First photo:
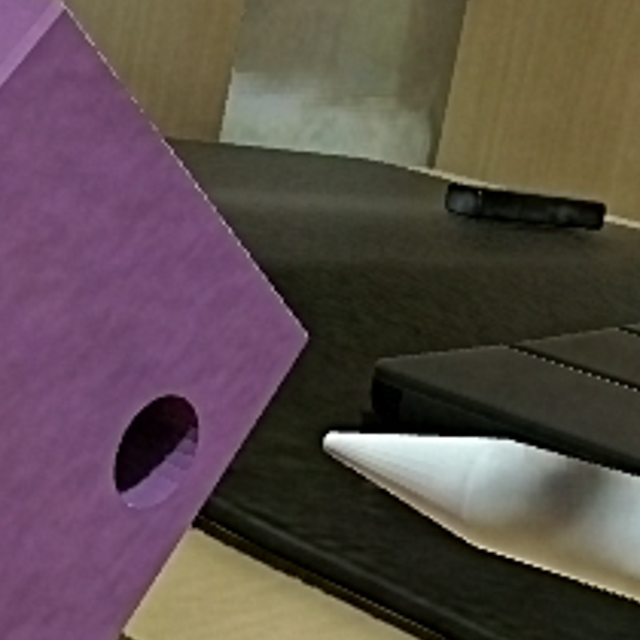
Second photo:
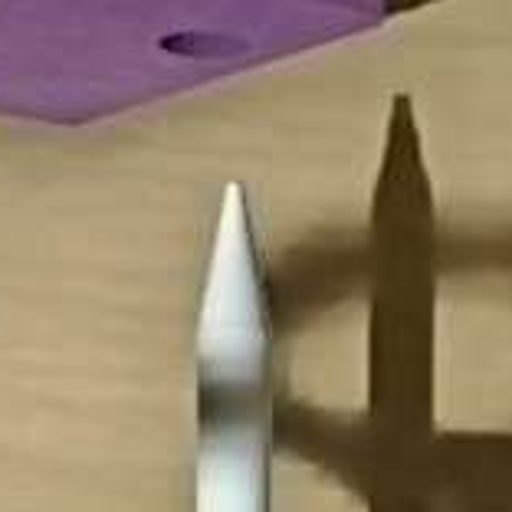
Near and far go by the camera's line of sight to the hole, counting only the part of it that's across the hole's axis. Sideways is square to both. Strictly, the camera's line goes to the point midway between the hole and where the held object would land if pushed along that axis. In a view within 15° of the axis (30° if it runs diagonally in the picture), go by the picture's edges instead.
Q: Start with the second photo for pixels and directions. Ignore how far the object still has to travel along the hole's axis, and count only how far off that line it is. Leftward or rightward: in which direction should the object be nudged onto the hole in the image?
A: Leftward
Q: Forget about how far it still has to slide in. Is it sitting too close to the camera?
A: Yes
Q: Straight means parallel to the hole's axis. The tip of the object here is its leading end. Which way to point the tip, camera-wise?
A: Toward the camera.
